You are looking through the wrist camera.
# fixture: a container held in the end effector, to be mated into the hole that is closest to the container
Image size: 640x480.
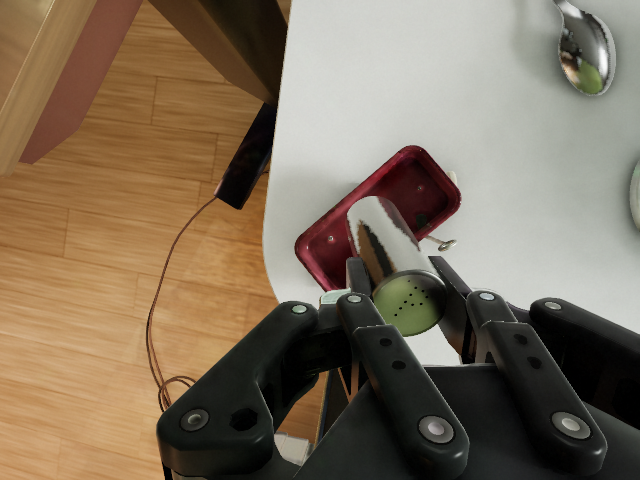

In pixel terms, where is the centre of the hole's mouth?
(374, 224)
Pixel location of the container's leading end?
(372, 221)
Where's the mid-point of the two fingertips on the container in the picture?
(392, 275)
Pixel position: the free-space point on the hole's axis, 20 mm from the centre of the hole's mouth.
(374, 224)
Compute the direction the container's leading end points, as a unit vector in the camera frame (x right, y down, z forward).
[-0.05, -0.44, 0.90]
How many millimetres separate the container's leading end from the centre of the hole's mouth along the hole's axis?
Hard to tell from nearly end-on: about 0 to 23 mm. A look from the side would settle it.
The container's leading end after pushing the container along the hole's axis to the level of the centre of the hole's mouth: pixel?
(372, 221)
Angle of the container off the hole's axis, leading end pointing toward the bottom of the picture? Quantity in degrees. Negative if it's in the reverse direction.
-24
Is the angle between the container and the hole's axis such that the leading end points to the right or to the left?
left
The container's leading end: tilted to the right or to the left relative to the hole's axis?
left
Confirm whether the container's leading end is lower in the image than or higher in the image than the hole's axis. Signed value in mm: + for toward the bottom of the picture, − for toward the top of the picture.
-1.7
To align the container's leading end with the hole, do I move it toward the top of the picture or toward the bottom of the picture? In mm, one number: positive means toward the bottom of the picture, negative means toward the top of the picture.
1.7
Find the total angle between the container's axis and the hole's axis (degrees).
26 deg
